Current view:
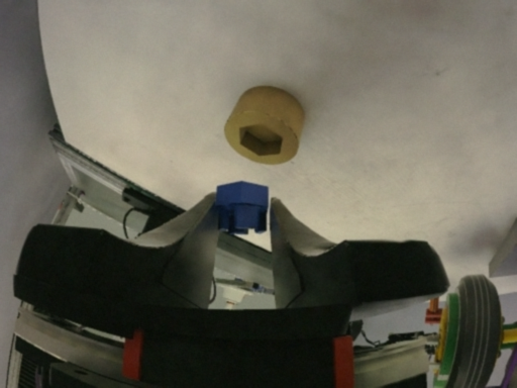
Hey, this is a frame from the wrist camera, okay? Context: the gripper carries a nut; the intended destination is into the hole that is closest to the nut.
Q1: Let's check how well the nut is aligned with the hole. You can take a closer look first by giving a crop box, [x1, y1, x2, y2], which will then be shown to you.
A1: [160, 80, 340, 260]
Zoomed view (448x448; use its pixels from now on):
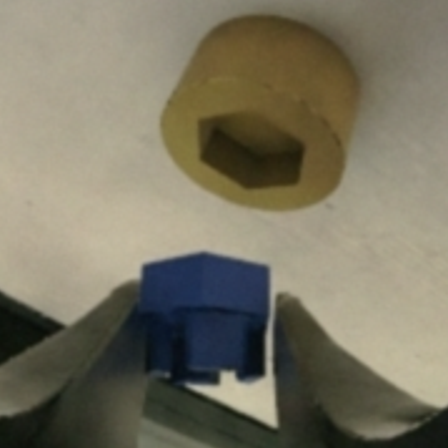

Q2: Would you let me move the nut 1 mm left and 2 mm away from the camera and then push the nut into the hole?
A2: Not yet. Tilt the nut's rear end 17° left and 7° toward the camera, pivoting on its leading end. Then make that move, and slide it straight in.
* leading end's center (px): [207, 276]
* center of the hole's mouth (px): [249, 152]
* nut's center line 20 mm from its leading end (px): [204, 360]
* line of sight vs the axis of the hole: 50°
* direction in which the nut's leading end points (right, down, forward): [0.01, -0.95, 0.31]
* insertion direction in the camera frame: [0.27, -0.84, 0.46]
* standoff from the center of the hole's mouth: 42 mm
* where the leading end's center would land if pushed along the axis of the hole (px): [253, 148]
